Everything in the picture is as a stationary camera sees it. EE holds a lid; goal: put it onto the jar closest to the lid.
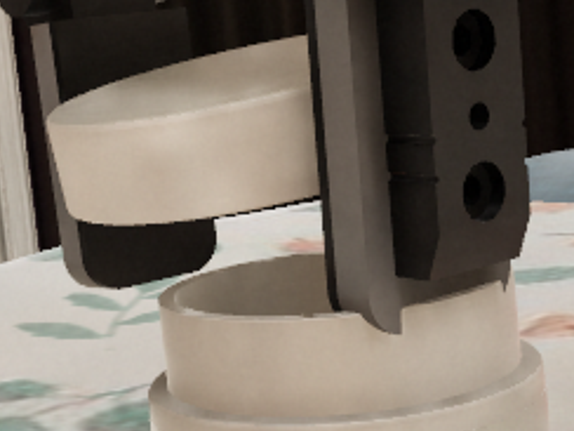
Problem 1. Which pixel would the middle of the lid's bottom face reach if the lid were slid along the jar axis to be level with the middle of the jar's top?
(275, 271)

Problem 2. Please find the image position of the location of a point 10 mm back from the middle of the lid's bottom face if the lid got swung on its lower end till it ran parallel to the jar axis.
(255, 85)

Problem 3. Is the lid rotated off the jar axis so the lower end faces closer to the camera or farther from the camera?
Farther

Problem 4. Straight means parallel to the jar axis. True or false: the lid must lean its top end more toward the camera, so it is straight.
False

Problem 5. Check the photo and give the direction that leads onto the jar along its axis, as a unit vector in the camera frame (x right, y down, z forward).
[0.11, 0.99, 0.11]

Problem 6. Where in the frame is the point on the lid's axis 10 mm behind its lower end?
(246, 87)

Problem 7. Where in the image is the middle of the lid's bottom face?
(263, 163)

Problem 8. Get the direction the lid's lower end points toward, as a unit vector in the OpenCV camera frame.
[0.22, 0.96, 0.18]

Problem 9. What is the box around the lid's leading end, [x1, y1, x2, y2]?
[68, 110, 464, 225]

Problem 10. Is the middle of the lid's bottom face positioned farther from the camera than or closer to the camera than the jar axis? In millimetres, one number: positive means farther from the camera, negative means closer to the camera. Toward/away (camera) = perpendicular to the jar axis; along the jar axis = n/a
+9

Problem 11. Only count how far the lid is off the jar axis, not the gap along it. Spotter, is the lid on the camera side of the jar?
No

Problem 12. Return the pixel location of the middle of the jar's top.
(333, 279)

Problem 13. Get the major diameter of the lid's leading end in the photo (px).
406

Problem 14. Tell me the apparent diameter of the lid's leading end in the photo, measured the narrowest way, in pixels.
77
